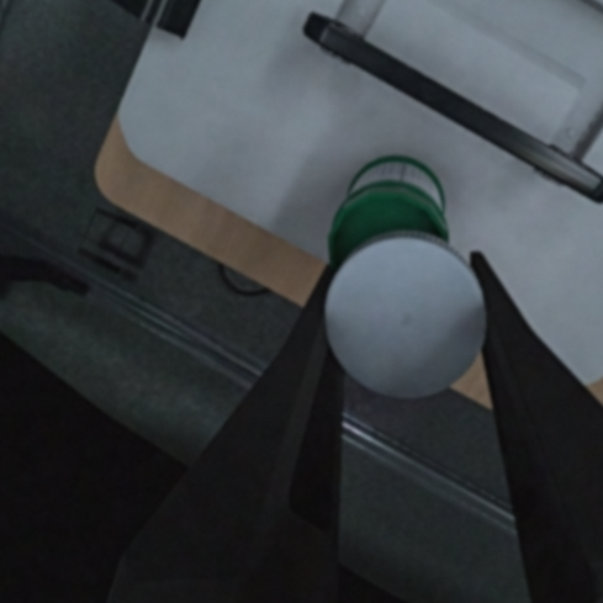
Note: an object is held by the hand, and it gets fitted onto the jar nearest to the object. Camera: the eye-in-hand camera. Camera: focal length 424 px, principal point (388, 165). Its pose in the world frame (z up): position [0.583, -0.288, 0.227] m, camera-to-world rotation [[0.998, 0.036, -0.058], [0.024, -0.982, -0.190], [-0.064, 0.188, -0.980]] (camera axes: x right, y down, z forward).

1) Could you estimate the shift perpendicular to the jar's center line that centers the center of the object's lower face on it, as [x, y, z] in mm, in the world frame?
[-5.7, 12.0, 0.0]
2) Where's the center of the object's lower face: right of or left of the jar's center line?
right
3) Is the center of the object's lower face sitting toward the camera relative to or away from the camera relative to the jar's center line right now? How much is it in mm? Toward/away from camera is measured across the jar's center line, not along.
11.6 mm away
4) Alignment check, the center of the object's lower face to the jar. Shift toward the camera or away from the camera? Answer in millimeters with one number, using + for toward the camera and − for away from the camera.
11.6
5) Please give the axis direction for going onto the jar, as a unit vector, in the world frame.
[0.00, 0.00, -1.00]
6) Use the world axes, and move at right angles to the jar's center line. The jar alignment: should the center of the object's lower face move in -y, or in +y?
+y
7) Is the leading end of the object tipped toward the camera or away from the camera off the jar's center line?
away
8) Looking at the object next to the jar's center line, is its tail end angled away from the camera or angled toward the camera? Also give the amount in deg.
10 degrees toward
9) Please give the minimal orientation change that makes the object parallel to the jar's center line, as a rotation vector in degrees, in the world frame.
[10, 1, 0]
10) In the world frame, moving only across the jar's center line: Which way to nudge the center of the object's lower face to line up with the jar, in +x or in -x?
-x
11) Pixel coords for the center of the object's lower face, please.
(405, 305)
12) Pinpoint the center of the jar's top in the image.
(387, 250)
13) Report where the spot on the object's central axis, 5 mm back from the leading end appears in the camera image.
(405, 312)
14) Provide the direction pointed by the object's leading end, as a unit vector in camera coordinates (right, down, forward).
[0.08, -0.01, 1.00]
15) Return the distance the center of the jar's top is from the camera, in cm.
12.4 cm
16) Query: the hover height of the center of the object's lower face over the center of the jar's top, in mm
8.5
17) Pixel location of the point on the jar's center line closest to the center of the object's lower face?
(385, 263)
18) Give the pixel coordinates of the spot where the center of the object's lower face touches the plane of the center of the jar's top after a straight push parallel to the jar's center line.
(406, 291)
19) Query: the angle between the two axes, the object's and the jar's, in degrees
10
